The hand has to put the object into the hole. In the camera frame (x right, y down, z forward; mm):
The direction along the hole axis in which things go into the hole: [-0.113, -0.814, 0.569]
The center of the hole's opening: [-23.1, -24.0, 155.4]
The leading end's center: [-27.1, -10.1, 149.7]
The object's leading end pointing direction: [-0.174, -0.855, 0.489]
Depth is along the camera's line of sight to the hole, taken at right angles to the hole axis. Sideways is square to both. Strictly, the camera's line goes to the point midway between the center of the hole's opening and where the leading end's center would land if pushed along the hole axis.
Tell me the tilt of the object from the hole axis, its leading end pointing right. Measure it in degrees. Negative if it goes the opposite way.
-4
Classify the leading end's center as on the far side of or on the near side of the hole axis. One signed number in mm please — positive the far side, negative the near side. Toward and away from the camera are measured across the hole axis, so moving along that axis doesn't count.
3.9
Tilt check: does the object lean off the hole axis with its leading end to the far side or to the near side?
near side
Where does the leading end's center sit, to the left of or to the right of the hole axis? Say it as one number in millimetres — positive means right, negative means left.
-5.2
